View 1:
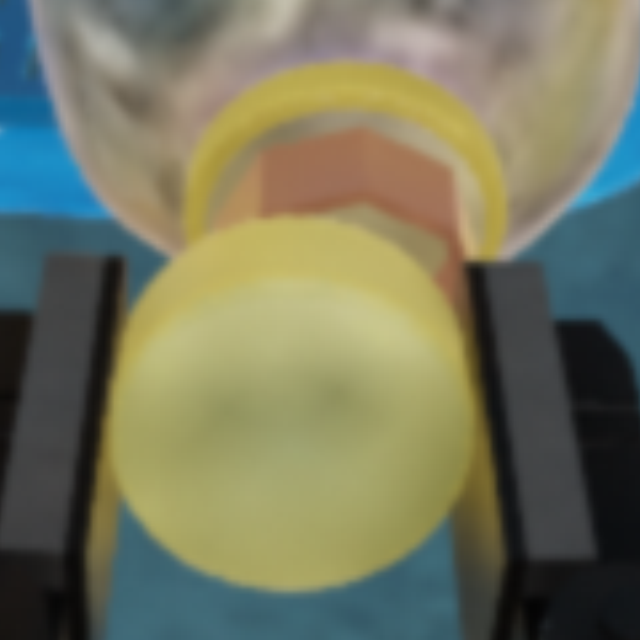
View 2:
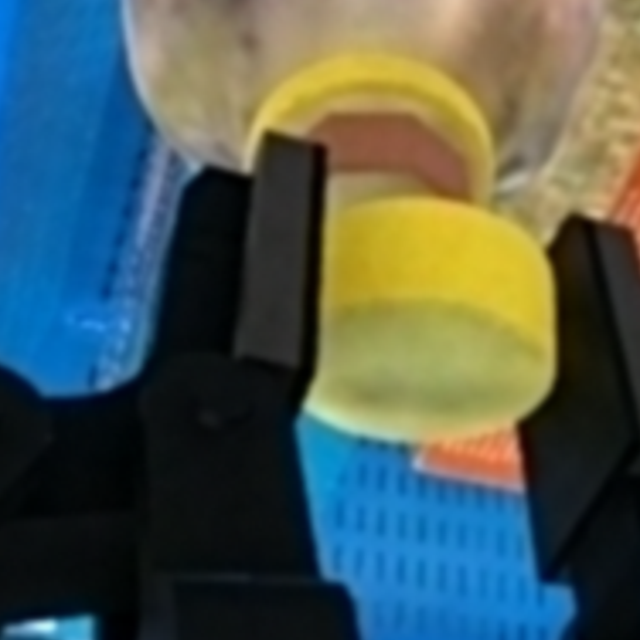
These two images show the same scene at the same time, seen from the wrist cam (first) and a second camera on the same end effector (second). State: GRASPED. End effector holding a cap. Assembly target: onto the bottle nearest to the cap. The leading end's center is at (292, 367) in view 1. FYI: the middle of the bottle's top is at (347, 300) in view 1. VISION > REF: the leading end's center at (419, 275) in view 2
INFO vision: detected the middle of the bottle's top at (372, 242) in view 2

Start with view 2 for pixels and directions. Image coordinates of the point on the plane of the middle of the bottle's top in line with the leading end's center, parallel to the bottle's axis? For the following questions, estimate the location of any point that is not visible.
(417, 237)

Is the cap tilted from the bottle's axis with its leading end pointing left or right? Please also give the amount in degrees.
5° right

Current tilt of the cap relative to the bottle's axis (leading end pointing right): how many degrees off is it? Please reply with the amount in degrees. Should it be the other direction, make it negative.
5

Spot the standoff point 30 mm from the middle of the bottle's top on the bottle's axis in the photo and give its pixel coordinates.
(378, 437)

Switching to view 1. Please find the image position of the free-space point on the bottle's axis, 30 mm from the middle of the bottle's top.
(350, 544)

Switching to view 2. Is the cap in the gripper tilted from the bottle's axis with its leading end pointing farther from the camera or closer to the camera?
closer

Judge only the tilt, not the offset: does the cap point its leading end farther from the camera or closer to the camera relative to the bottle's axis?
closer

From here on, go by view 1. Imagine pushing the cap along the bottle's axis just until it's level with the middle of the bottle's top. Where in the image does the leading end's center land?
(293, 318)

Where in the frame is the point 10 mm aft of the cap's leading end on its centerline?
(291, 423)

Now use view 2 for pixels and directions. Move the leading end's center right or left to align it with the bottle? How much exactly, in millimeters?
5.1 mm left

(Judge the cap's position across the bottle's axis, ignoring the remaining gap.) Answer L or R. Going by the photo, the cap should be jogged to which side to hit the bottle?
L

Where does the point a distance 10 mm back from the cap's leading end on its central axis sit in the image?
(416, 351)

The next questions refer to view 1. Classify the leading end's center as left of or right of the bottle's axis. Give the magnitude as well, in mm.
4.7 mm left

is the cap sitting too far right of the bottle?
no
